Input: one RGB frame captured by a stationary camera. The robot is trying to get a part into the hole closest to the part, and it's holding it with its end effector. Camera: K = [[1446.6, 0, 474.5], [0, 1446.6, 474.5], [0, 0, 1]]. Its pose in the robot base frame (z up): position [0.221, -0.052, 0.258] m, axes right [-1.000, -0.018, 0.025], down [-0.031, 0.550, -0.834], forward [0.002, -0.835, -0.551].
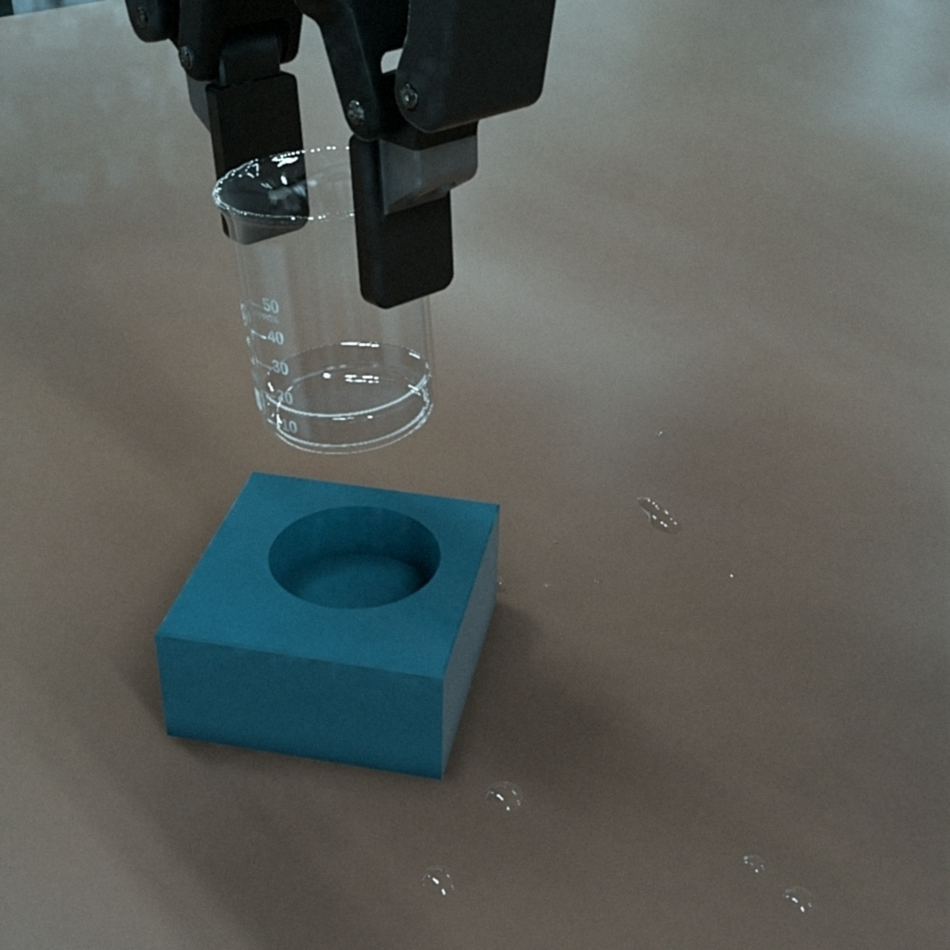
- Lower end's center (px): (351, 418)
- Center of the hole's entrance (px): (354, 554)
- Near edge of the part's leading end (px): (351, 459)
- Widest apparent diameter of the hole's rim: 173 px
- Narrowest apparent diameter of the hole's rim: 103 px
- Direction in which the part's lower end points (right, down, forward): [0.07, 0.86, 0.50]
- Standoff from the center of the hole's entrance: 41.3 mm
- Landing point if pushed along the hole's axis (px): (354, 554)
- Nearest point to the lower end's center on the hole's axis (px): (351, 418)
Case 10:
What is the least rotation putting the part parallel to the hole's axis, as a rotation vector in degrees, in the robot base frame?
[-3, -6, 0]
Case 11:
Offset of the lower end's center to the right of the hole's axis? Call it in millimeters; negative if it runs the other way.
0.0
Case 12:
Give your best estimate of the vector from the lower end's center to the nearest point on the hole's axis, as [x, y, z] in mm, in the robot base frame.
[0.0, 0.0, 0.0]
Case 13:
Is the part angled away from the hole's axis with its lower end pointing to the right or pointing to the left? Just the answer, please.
Right
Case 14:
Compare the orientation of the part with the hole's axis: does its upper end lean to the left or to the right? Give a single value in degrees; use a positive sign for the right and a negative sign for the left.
-5
